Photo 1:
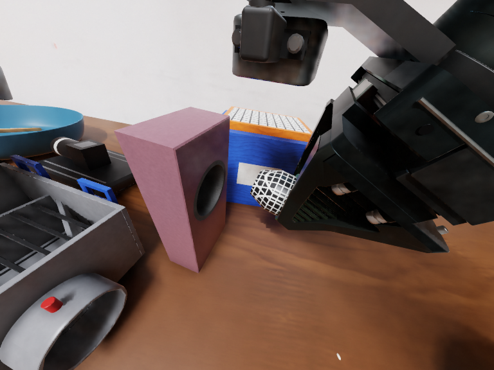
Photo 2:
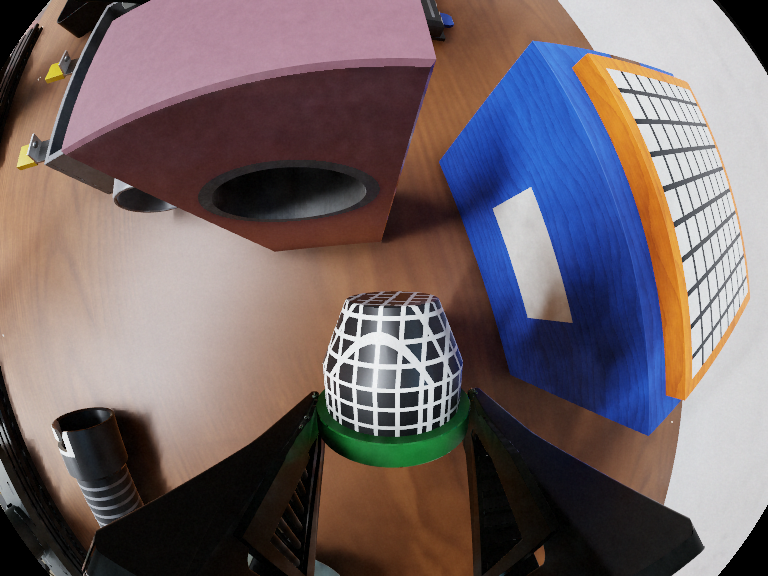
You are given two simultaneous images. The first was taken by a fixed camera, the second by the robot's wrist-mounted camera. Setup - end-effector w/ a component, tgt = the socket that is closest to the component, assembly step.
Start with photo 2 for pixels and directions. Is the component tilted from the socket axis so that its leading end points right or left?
right
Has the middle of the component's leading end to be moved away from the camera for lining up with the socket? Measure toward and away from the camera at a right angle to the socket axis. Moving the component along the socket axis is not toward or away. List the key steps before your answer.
Photo 2: leading end at (392, 297), socket at (288, 199)
Photo 1: leading end at (256, 181), socket at (212, 190)
Let g be the gap along the axis, d the offset away from photo 2's camera, and s the offset to the right in photo 2
s ≈ 26.5 mm
In photo 2 it looks 26.2 mm out along the axis: 0.95 g + 0.31 d - 0.05 s = 26.2
In photo 1 it looks -20.5 mm across the axis (down is positive): 0.75 d - 0.66 s = -20.5
Solving: g = 30.3 mm, d = -4.0 mm
So: yes
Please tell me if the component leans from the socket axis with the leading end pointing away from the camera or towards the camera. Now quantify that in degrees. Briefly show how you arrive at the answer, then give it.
Leading end at (392, 297)
30 mm back along its center line: (392, 398)
If it were straight, that would be at (401, 404)
The difference has a component of 6.0 px away from the camera
At about 1.32 px/mm, that's 6.0 / 1.32 = 4.5 mm
Its tail end leans asin(4.5 / 30) = 9° that way, so its leading end points towards the camera
So: 9 degrees towards
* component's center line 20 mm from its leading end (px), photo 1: (275, 191)
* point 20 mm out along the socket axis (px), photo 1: (234, 198)
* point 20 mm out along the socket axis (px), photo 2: (291, 268)
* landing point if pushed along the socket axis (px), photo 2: (382, 188)
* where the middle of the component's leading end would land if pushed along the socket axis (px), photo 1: (225, 172)
